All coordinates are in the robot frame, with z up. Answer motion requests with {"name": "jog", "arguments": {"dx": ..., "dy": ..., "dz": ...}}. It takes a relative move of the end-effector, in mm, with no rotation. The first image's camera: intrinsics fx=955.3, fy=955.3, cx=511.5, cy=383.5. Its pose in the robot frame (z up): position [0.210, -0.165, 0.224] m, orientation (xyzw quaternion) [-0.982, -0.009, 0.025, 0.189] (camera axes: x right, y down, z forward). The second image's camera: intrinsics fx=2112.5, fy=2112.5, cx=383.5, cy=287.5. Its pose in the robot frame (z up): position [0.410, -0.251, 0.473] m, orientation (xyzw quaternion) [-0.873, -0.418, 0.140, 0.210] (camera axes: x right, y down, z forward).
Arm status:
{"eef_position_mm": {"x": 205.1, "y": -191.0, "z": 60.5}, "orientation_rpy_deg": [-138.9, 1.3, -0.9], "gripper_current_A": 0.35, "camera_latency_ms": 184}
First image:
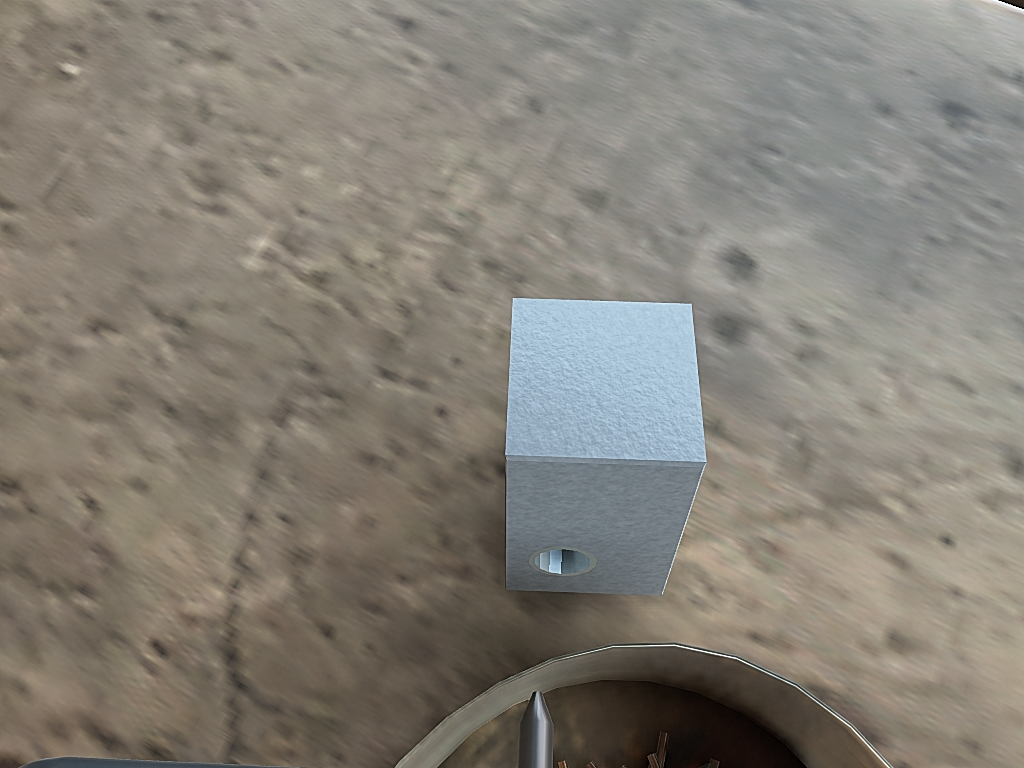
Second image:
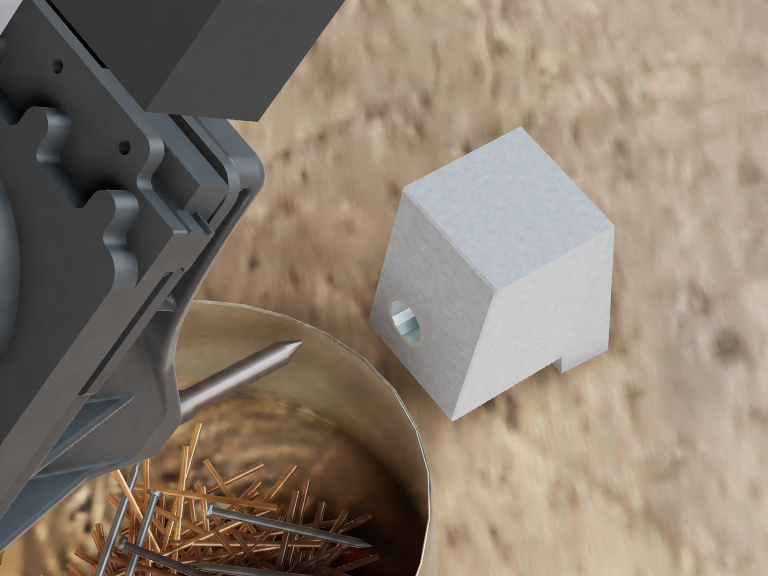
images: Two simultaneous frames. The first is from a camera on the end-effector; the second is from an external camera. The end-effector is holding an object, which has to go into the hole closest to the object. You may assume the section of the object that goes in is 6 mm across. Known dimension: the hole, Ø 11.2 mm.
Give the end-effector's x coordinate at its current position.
205.1
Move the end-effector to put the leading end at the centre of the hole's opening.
{"name": "jog", "arguments": {"dx": 4.3, "dy": 25.9, "dz": -14.8}}
